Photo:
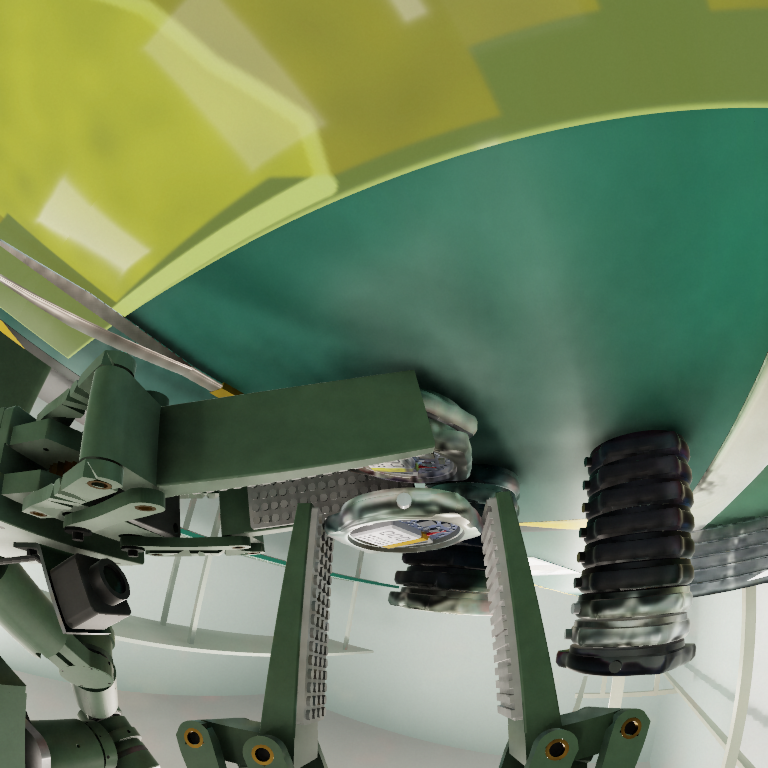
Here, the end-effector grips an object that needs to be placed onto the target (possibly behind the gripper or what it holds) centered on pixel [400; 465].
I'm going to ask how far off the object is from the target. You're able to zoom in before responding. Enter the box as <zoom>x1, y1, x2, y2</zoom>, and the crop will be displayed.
<zoom>320, 340, 570, 590</zoom>
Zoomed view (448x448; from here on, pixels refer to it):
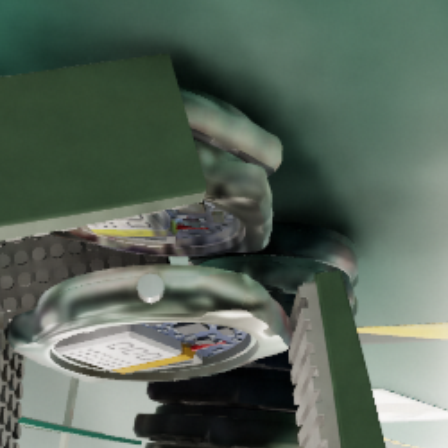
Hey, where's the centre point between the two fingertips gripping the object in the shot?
x=152, y=312
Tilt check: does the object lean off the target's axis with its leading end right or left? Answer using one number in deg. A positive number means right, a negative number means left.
-9
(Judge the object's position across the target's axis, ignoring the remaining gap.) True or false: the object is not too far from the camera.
False
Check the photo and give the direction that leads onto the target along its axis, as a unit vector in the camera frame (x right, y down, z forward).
[0.15, -0.85, 0.50]
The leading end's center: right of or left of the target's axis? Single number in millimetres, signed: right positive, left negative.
4
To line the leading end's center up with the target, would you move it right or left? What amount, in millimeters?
left, 4 mm
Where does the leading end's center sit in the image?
x=152, y=307
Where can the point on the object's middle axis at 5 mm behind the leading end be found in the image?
x=153, y=332
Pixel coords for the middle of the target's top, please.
x=144, y=225
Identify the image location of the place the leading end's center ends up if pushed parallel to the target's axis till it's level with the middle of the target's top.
x=162, y=234
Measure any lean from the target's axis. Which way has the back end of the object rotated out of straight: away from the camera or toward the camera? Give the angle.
Toward the camera, 9°
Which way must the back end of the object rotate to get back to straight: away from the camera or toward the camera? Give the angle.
Away from the camera, 9°
